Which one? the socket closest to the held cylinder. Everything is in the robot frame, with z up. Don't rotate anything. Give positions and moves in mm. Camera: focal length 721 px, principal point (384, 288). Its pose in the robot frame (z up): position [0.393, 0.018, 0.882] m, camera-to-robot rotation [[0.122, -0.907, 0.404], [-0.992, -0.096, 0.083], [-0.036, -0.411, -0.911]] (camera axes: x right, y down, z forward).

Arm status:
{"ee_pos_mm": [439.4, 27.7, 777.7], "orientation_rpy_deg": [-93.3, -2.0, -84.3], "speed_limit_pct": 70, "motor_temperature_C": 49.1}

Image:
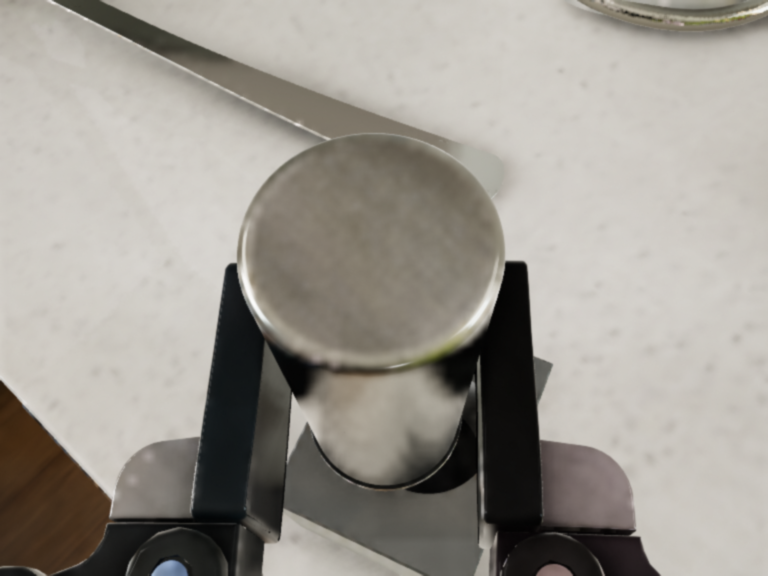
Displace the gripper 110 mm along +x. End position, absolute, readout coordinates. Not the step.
[549.4, 27.7, 777.7]
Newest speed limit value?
70%
